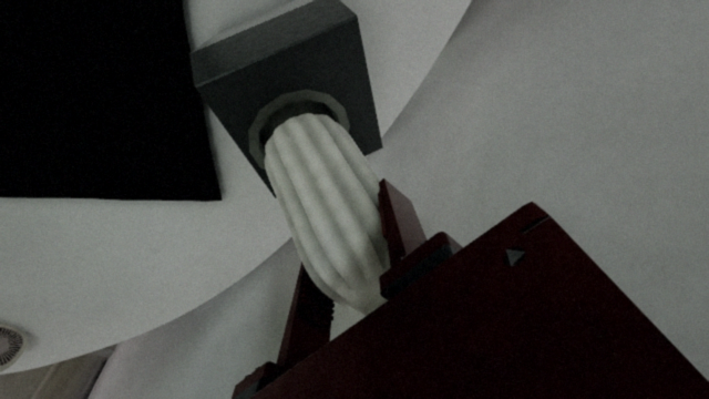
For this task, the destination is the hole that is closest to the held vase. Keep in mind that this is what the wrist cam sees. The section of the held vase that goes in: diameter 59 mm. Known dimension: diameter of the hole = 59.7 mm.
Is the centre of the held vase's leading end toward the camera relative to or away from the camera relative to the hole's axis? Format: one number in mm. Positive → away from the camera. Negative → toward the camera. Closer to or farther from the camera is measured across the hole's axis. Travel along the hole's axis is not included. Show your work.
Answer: Leading end at (300, 140), hole at (301, 138)
Gap along the axis ≈ 6.9 mm
Pushed straight in, it lands at (297, 134)
Its miss has a component of 5.4 px toward the camera
Scale that way ≈ 1.17 px/mm
Offset = 5.4 / 1.17 = 4.6 mm
Answer: -4.6
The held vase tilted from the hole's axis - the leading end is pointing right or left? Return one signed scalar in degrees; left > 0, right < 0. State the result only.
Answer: 2
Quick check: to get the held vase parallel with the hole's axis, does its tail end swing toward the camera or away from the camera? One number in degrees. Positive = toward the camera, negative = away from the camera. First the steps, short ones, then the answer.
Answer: Leading end at (300, 140)
50 mm back along its center line: (331, 196)
If it were straight, that would be at (324, 190)
The difference has a component of 9.0 px away from the camera
At about 1.1 px/mm, that's 9.0 / 1.1 = 8.2 mm
Its tail end leans asin(8.2 / 50) = 9° that way, so its leading end points toward the camera
Answer: 9
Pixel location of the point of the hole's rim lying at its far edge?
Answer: (315, 166)
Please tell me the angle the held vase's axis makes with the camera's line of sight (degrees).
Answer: 48
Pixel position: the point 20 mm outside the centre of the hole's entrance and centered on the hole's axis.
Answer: (310, 155)
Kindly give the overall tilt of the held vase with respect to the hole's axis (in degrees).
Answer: 10
